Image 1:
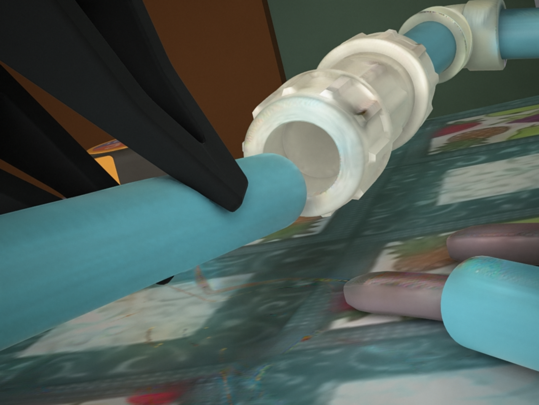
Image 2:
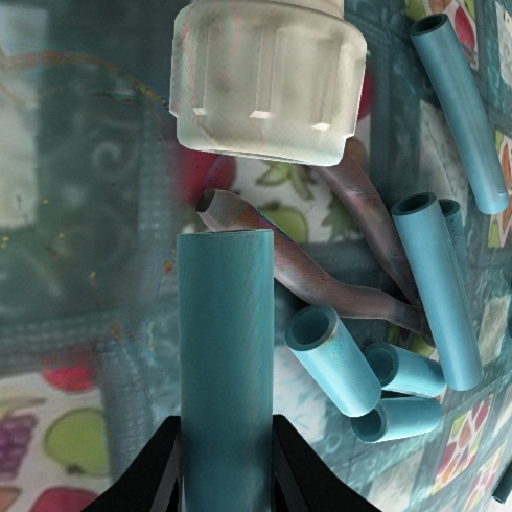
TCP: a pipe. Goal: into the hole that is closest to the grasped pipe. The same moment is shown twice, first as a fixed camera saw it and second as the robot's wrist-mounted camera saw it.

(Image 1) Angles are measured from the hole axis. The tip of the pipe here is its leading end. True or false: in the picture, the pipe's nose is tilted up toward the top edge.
False
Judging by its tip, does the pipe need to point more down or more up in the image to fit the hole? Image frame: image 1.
up
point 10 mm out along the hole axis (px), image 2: [253, 202]
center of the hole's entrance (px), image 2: [259, 155]
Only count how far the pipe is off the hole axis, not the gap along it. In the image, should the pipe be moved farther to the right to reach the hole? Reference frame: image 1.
Yes
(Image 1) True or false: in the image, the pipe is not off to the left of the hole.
False
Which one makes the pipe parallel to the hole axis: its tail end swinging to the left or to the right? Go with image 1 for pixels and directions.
right
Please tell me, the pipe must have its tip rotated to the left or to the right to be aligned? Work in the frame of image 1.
To the left.
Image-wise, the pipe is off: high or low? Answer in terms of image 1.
Low
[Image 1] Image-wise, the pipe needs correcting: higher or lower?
Higher
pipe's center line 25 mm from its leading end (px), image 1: [234, 203]
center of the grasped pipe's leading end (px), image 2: [224, 228]
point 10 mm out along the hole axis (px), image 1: [289, 170]
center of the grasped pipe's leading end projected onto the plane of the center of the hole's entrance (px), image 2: [233, 152]
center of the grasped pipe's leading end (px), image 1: [270, 191]
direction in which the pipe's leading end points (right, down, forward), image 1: [0.35, -0.13, 0.93]
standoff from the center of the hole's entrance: 16 mm
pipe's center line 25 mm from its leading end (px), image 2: [226, 342]
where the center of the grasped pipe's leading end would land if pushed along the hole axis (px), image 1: [289, 173]
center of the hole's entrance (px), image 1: [300, 159]
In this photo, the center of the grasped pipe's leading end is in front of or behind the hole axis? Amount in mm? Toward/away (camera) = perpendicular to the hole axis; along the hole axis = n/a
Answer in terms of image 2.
0 mm
